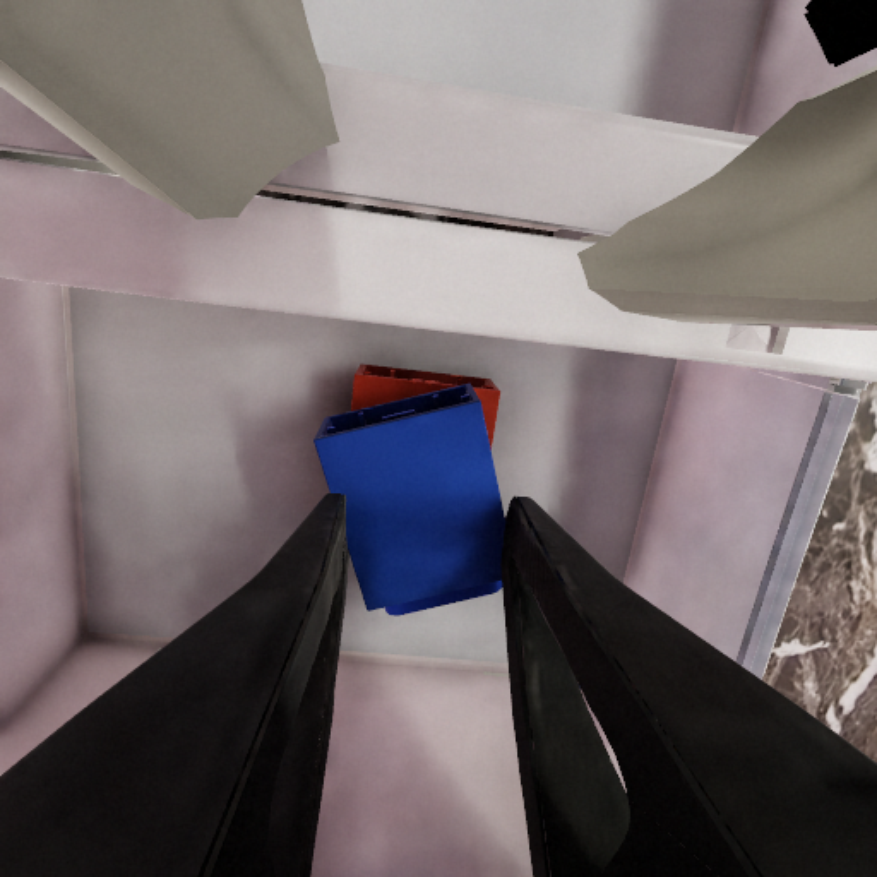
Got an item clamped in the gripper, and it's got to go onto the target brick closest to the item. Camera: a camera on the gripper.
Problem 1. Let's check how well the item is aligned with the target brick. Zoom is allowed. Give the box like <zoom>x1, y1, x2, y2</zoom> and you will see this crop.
<zoom>300, 300, 610, 610</zoom>
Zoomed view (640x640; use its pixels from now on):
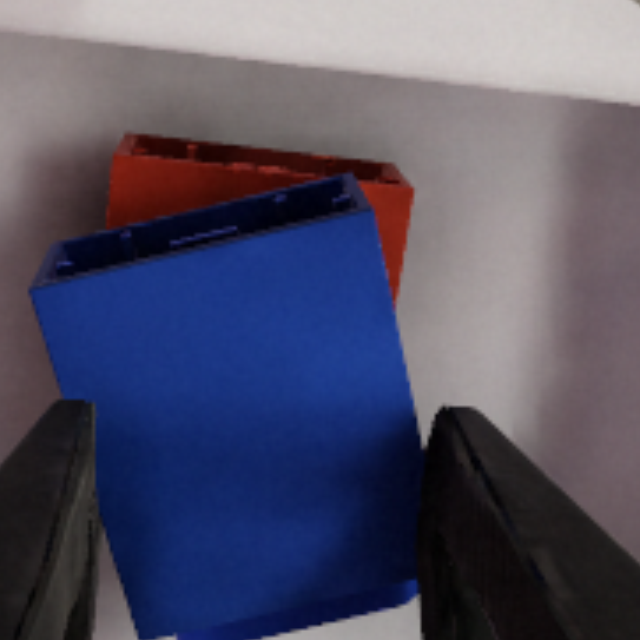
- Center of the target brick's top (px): (244, 345)
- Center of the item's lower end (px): (244, 375)
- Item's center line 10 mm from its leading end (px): (247, 413)
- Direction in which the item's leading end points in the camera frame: [-0.06, -0.30, 0.95]
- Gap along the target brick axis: 2 mm
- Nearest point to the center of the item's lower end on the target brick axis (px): (244, 350)
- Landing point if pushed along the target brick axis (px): (244, 369)
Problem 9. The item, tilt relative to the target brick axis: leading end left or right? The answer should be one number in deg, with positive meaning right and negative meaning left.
-1
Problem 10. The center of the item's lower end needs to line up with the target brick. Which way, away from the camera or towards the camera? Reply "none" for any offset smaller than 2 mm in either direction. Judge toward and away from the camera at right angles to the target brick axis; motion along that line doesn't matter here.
Towards
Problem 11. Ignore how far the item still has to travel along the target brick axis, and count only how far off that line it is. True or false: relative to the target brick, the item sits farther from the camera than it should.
True
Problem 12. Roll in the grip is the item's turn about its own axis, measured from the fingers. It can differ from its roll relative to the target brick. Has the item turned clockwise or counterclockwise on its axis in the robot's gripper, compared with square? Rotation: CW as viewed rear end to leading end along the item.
Counterclockwise
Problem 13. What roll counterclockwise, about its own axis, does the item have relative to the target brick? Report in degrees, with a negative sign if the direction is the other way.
20
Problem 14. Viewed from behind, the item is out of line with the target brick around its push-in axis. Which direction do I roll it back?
Clockwise
